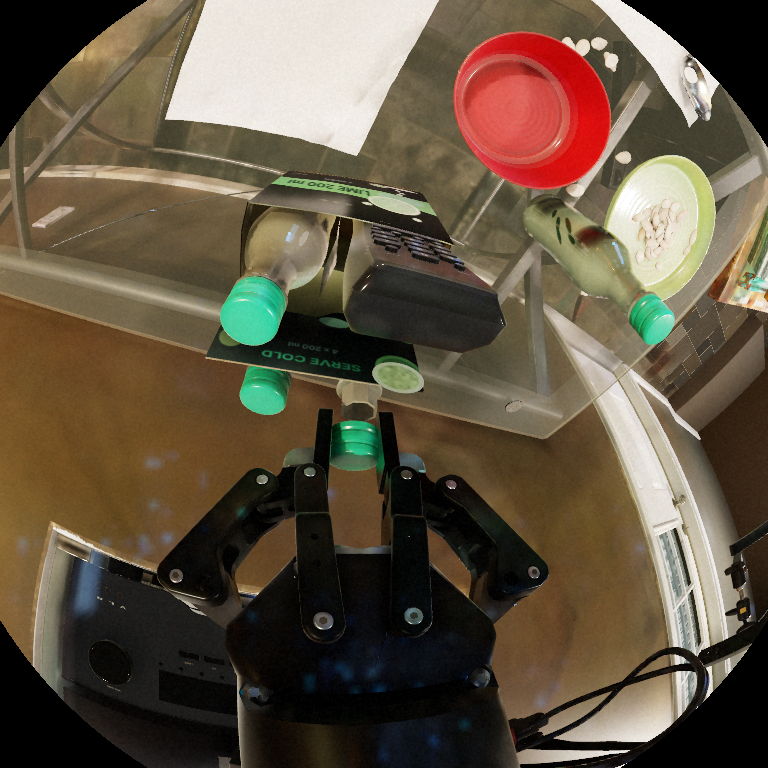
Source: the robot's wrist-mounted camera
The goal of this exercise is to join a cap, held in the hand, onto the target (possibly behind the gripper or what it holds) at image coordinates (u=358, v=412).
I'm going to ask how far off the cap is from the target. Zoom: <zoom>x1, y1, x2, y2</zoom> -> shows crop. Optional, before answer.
<zoom>280, 360, 400, 480</zoom>
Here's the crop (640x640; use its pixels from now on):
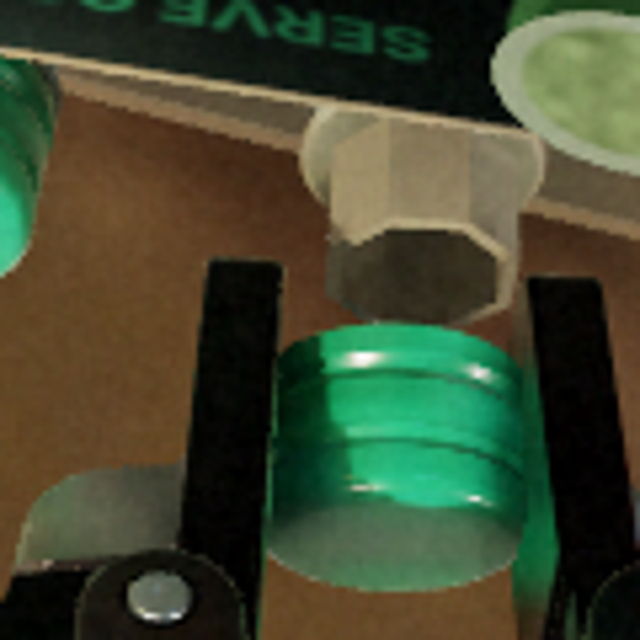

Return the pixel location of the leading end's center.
[394, 386]

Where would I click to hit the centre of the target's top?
[421, 277]

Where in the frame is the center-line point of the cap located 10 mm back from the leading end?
[394, 482]

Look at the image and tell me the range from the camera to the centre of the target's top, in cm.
16.7 cm

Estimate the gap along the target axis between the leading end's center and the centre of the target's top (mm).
14

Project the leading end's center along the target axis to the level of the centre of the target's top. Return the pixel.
[397, 271]

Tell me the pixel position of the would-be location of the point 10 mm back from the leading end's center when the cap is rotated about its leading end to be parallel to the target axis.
[393, 478]

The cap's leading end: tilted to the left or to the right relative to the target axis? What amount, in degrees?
0.5 degrees left

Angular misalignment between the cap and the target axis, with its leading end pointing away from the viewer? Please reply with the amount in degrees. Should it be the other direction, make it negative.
-4.7

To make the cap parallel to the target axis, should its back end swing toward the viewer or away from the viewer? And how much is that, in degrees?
4.7 degrees toward
